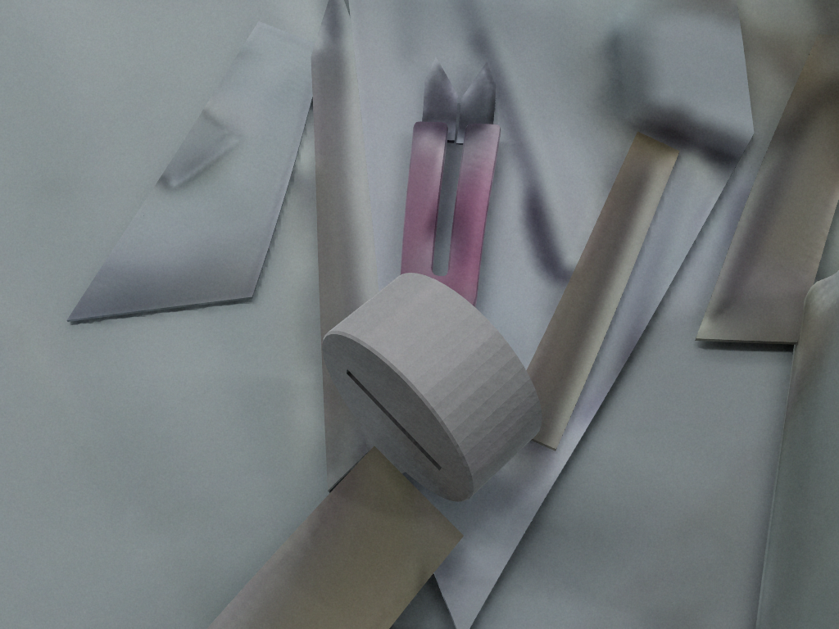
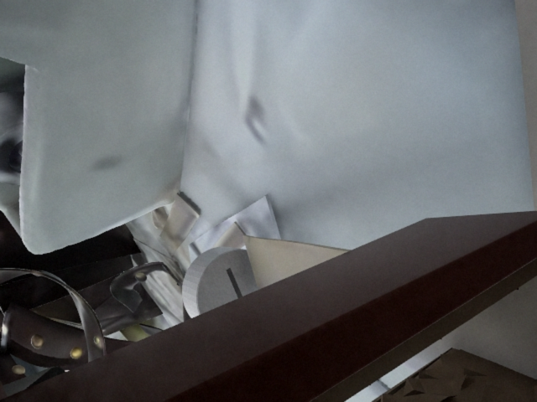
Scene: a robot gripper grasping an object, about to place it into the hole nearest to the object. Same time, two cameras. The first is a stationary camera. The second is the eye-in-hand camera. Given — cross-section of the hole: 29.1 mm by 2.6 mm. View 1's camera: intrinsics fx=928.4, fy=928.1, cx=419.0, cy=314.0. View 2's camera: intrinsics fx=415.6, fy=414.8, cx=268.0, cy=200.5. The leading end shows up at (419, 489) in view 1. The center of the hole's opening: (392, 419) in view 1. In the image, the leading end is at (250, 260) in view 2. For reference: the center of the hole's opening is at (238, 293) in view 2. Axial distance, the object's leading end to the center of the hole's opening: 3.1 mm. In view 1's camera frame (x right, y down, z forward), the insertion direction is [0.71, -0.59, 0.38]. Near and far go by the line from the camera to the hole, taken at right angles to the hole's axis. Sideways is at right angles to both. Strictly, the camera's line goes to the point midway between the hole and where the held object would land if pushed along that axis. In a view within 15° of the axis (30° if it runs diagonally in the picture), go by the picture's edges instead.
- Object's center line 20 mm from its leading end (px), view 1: (364, 555)
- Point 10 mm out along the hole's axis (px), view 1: (357, 449)
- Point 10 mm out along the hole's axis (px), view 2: (248, 296)
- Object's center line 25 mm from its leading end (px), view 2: (262, 264)
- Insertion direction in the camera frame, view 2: [-0.52, 0.03, 0.86]
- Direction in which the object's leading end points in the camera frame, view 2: [-0.26, 0.07, 0.96]
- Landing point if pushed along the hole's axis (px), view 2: (247, 259)
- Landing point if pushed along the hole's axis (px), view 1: (429, 480)

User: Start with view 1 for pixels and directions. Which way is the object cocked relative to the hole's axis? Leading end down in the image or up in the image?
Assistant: Up

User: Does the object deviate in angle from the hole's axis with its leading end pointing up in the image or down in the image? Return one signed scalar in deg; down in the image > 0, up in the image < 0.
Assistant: -6

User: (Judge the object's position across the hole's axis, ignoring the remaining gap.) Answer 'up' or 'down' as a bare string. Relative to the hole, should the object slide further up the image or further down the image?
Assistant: up

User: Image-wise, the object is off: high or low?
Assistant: Low

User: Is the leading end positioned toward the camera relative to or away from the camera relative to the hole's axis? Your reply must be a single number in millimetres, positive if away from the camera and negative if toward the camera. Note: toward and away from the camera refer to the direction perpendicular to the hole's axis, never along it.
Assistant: 10

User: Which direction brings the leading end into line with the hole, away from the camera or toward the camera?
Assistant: Toward

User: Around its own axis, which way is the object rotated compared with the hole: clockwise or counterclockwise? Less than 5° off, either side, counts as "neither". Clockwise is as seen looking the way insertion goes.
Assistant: Clockwise

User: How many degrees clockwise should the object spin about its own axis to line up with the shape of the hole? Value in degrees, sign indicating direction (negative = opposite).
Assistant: -8

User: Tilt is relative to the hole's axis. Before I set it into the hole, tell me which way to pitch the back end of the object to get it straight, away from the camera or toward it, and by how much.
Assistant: Away from the camera by 15°

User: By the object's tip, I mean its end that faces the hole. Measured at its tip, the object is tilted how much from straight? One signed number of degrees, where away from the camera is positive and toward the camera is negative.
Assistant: +15°
